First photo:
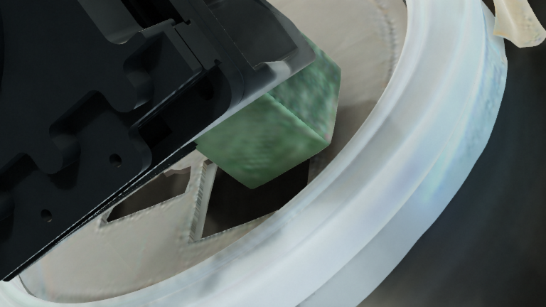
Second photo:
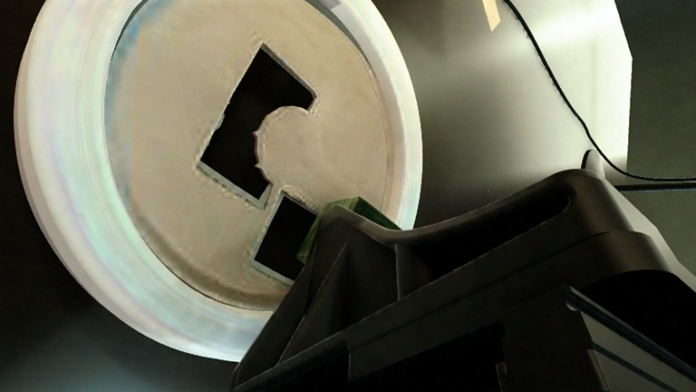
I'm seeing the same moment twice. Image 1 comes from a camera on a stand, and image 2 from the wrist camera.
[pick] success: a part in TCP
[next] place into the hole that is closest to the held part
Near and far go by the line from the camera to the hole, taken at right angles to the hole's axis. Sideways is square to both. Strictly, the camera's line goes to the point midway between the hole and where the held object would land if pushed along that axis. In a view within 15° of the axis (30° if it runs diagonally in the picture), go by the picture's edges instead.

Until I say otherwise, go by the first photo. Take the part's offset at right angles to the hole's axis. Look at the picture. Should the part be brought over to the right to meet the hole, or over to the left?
left
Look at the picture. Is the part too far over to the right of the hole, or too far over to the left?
right
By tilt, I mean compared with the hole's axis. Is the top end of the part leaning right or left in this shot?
Left.
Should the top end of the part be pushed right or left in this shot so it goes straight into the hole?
Right.
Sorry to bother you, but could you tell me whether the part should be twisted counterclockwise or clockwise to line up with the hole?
Counterclockwise
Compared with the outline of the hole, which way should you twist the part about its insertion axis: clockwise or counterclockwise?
Twist it counterclockwise.
